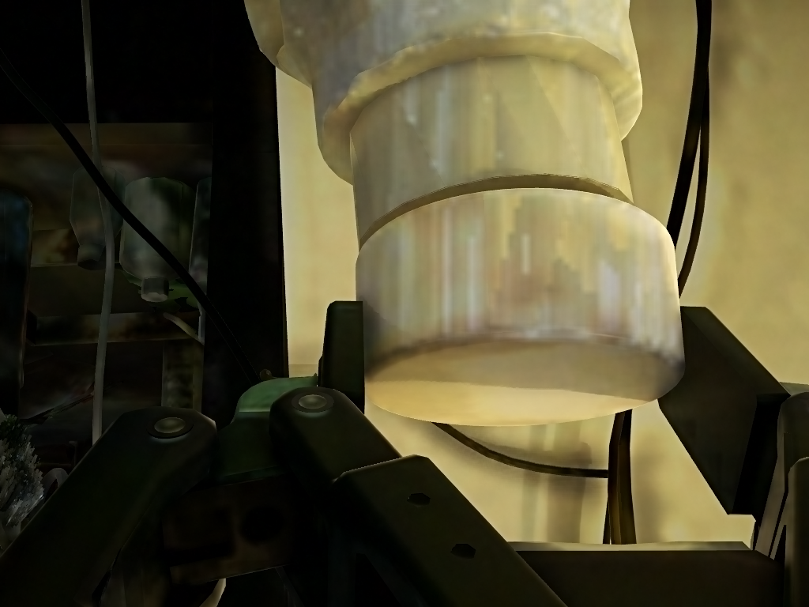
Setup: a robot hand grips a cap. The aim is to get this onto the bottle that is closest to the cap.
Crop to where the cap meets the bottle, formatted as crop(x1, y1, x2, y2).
crop(300, 30, 770, 500)
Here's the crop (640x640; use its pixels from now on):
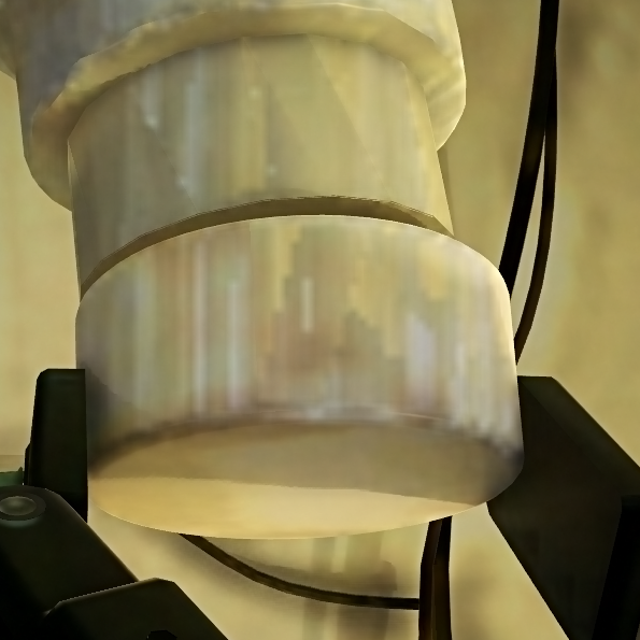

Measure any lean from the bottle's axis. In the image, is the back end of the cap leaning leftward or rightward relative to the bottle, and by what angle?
Leftward, 5°

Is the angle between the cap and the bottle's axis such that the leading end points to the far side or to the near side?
far side

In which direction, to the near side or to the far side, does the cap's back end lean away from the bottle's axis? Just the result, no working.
near side

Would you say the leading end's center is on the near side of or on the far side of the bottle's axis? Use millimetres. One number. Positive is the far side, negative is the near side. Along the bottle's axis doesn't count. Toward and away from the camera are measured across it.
-0.3
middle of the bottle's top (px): [266, 286]
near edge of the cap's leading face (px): [275, 211]
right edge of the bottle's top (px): [458, 255]
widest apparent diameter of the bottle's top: 378 px
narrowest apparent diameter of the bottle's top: 144 px
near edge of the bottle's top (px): [252, 202]
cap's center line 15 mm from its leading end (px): [292, 410]
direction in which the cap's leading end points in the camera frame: [0.00, -0.93, 0.37]
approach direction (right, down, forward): [-0.10, -0.94, 0.33]
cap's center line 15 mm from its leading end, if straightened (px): [302, 411]
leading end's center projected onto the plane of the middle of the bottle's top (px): [282, 282]
